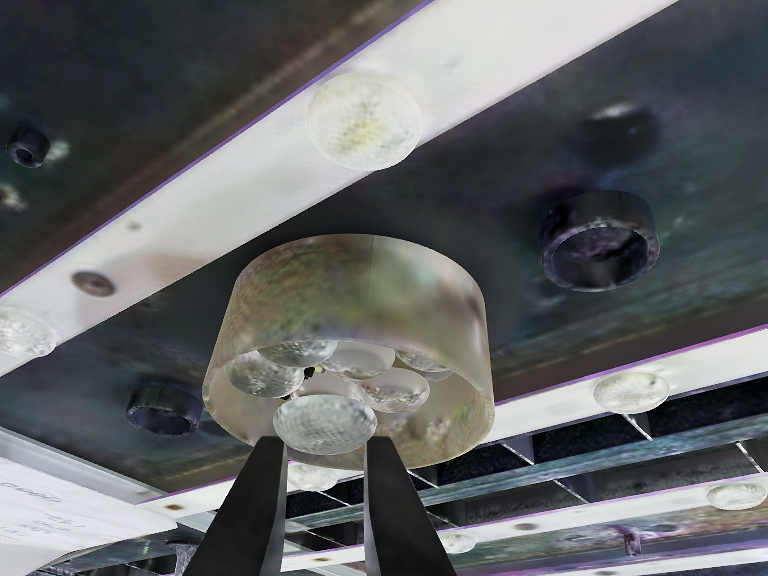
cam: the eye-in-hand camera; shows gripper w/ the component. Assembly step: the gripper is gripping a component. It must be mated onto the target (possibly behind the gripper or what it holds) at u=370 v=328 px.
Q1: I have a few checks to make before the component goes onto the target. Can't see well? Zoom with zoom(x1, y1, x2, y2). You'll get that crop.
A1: zoom(180, 190, 470, 480)
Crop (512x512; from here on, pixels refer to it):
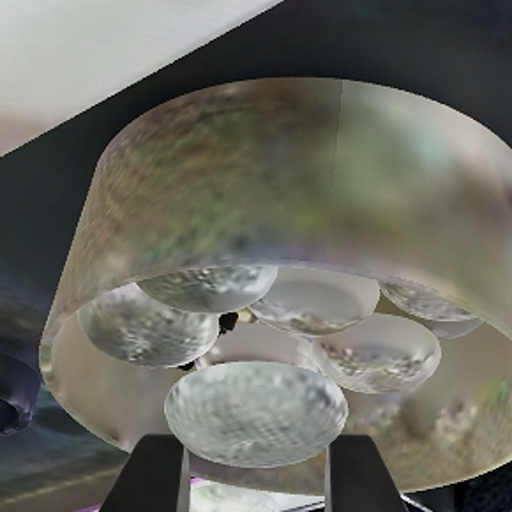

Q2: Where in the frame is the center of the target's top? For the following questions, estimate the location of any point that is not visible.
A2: (335, 245)

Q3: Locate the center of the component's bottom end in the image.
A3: (257, 401)

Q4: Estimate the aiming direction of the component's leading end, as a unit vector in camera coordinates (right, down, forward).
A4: [-0.02, -0.81, 0.59]

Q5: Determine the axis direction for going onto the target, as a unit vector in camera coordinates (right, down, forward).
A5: [0.07, -0.80, 0.60]

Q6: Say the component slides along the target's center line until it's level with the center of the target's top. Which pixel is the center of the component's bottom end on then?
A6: (281, 212)

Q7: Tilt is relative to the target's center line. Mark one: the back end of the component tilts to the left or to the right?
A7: right

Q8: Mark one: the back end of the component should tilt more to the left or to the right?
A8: left

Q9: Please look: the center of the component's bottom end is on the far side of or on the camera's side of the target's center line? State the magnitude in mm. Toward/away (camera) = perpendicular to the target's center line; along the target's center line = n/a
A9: Camera's side, 4.6 mm

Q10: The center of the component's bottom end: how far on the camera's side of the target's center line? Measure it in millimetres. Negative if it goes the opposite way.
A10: 4.6
